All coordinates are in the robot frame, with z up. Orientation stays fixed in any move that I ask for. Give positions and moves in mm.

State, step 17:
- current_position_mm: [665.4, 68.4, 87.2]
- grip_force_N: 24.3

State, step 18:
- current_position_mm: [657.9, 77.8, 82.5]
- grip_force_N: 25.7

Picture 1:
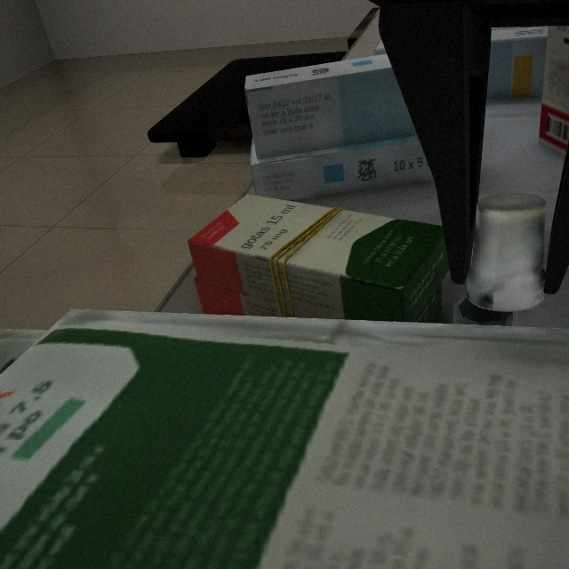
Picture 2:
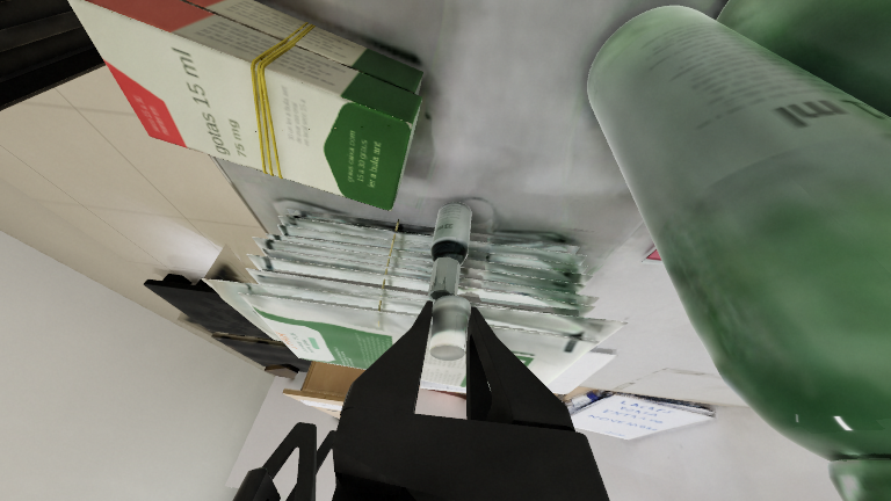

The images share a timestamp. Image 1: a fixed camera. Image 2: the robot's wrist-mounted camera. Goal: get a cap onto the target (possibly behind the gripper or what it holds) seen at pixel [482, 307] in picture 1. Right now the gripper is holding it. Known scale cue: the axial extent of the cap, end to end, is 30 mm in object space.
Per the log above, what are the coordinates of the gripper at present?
[657.9, 77.8, 82.5]
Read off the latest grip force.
25.7 N
